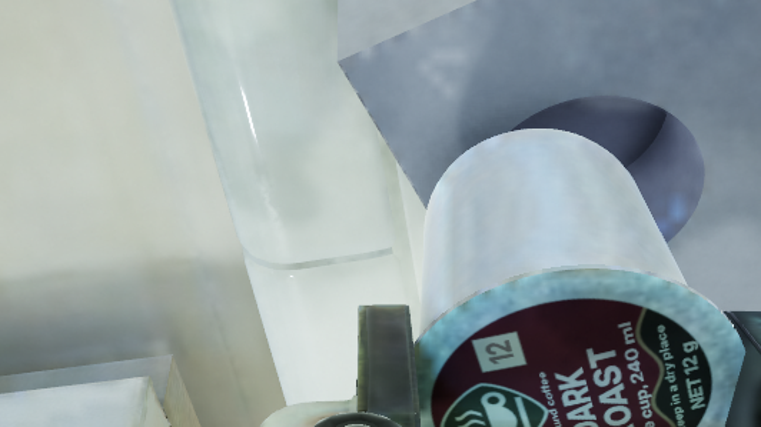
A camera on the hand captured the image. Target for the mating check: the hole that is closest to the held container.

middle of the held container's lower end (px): (528, 206)
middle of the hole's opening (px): (590, 190)
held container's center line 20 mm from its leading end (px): (544, 281)
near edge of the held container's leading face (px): (507, 127)
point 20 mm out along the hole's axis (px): (610, 259)
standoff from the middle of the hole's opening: 11.8 mm
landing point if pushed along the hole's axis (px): (520, 166)
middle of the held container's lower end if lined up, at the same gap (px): (601, 230)
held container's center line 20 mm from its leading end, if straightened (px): (544, 282)
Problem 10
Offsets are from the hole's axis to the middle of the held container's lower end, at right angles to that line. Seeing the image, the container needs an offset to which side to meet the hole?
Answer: The right
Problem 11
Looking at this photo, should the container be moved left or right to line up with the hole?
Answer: It should be moved right.
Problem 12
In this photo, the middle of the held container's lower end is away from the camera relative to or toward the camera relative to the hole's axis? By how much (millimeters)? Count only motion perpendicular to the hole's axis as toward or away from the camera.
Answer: toward, 9.5 mm
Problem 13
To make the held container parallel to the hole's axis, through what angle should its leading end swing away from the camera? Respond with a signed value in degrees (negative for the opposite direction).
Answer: -1
